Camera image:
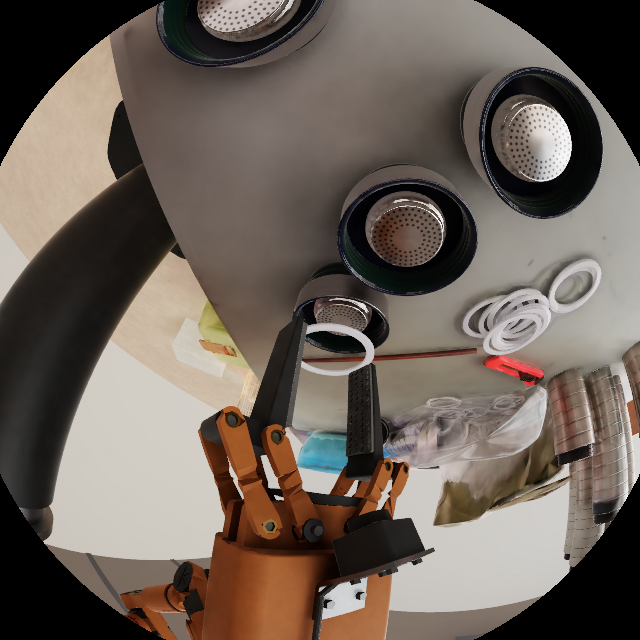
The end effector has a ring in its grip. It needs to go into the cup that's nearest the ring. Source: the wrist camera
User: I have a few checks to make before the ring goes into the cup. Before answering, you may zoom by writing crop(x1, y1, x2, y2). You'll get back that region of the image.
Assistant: crop(260, 230, 420, 390)
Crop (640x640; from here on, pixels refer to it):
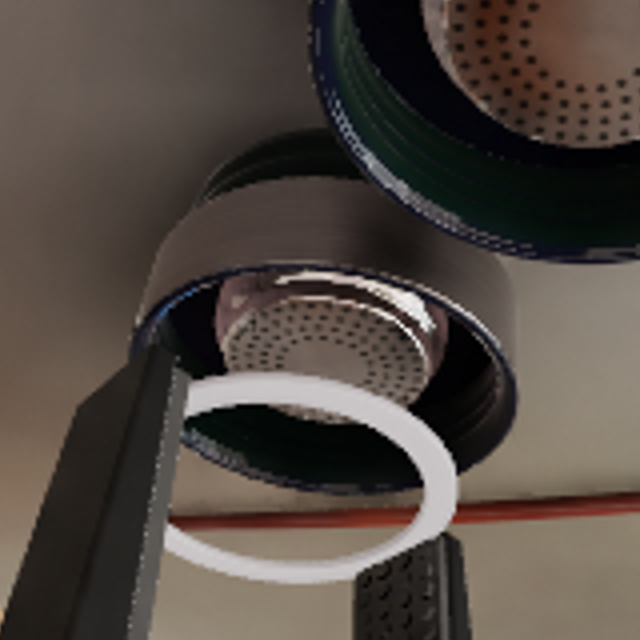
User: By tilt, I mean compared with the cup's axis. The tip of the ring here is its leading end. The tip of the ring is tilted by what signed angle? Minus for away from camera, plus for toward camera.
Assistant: -6°
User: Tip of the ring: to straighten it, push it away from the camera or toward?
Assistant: Toward
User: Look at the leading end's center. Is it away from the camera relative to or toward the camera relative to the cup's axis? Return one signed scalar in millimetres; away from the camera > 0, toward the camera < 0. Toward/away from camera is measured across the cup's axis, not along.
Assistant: 4.2
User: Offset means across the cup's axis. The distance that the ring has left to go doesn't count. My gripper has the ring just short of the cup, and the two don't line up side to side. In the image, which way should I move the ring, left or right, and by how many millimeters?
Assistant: Right, 4.2 mm
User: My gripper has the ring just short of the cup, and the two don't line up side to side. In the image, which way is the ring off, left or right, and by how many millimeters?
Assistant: Left, 4.2 mm
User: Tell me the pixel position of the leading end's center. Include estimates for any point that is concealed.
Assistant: (280, 487)
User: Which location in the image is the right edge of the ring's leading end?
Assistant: (452, 505)
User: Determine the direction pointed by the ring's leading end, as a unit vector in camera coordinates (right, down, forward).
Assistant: [0.10, -0.74, 0.66]
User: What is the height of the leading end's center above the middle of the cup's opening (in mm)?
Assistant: 16.1 mm
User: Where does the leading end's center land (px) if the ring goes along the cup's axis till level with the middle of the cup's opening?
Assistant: (294, 408)
